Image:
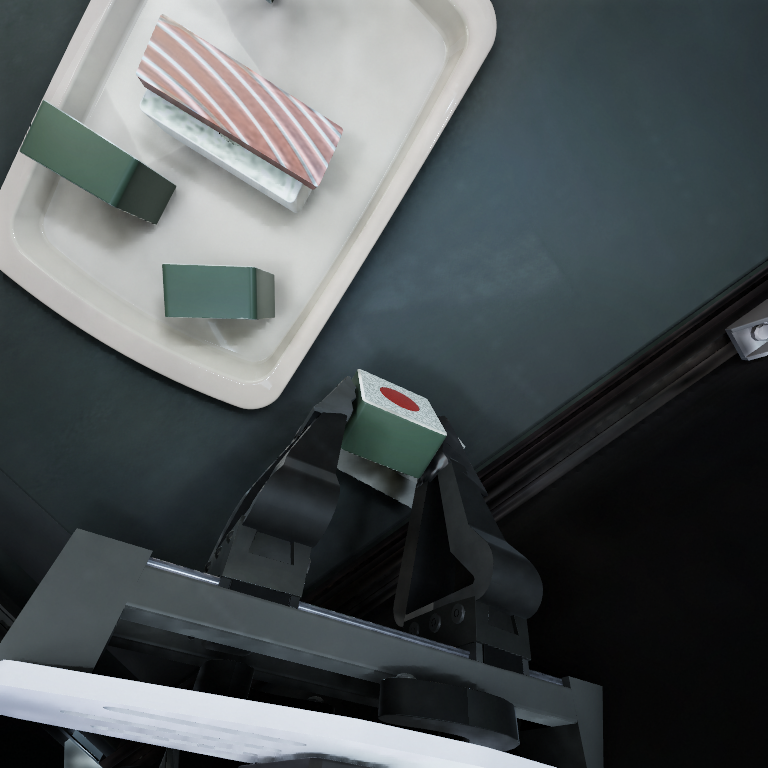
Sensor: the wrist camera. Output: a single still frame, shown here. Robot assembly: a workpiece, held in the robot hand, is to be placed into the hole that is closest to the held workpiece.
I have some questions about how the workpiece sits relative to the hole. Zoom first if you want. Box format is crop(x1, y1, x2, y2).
crop(270, 270, 530, 530)
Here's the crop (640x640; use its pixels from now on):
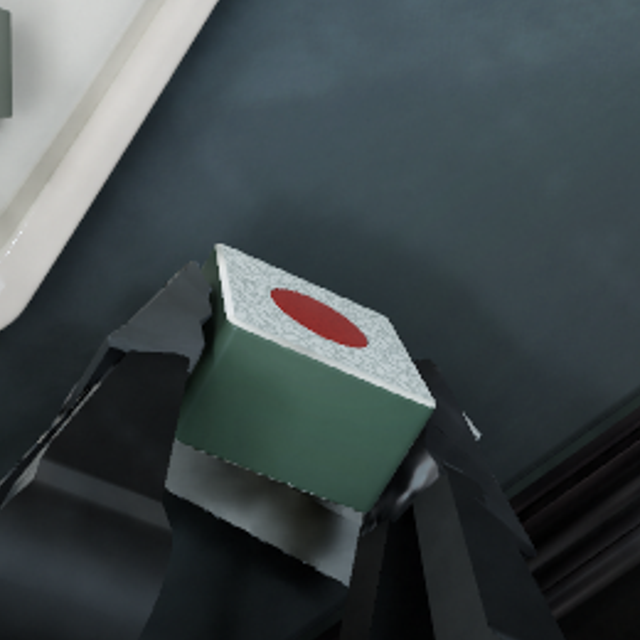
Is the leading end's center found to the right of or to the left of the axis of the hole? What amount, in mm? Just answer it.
left, 0.8 mm
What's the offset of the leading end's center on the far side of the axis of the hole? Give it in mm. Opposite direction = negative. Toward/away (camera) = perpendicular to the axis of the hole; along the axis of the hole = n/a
-25.3
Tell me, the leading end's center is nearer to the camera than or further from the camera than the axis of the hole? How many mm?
nearer, 25.3 mm
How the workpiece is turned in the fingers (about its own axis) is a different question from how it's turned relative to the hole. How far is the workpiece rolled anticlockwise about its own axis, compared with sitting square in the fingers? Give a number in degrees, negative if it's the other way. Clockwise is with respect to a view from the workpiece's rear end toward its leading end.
2.6
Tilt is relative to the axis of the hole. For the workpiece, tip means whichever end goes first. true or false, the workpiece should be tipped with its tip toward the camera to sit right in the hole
false
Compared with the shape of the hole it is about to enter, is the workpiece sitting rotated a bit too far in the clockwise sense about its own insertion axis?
No
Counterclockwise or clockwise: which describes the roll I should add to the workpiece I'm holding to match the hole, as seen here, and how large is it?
Clockwise, 3.9°.
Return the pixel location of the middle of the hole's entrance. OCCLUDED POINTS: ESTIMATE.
x=314, y=437
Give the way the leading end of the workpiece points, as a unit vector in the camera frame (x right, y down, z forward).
[-0.12, -0.38, 0.92]
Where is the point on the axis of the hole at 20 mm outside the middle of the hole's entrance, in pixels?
x=325, y=474
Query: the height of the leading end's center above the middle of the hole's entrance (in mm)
5.7 mm
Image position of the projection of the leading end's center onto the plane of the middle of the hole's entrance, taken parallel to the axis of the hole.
x=277, y=317
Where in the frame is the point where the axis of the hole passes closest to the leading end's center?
x=317, y=447
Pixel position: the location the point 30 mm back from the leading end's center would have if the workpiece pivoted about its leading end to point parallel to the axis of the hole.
x=289, y=364
